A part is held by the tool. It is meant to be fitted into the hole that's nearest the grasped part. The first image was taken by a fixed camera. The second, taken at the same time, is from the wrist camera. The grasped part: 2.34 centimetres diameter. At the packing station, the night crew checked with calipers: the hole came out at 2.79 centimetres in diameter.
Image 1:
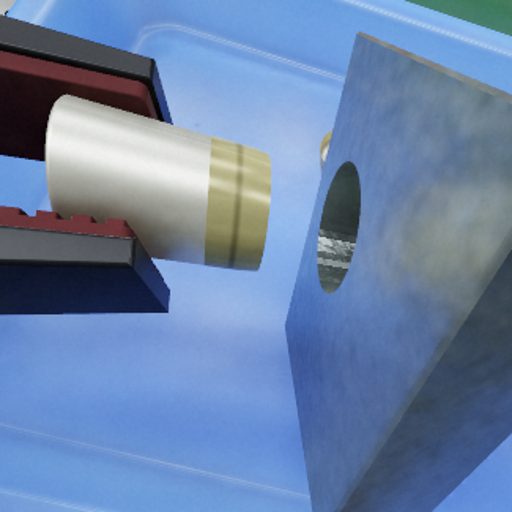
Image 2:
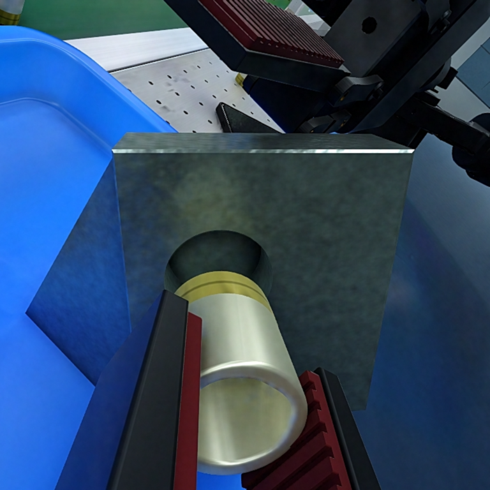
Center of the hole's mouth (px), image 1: [335, 230]
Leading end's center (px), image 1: [260, 214]
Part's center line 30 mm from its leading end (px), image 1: [72, 175]
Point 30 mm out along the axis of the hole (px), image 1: [179, 197]
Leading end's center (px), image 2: [218, 317]
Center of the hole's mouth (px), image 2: [219, 280]
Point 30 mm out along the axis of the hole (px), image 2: [231, 355]
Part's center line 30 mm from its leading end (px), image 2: [235, 424]
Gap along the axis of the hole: 15.6 mm
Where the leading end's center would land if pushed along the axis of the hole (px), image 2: [213, 283]
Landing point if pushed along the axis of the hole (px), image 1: [333, 230]

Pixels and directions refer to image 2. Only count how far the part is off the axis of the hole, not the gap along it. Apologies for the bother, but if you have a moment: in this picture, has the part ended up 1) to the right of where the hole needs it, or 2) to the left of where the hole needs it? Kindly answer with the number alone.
2

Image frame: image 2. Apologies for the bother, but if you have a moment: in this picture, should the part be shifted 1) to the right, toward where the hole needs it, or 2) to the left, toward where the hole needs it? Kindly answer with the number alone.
1

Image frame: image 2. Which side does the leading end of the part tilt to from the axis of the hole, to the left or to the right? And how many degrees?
Left, 1°

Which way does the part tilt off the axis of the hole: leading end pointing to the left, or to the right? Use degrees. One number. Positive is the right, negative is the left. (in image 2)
-1

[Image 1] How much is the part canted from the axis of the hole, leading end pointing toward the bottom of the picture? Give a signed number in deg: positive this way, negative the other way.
0

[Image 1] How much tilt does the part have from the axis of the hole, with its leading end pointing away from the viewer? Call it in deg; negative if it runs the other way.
1

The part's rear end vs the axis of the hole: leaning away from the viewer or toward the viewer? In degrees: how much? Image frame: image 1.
Toward, 1°
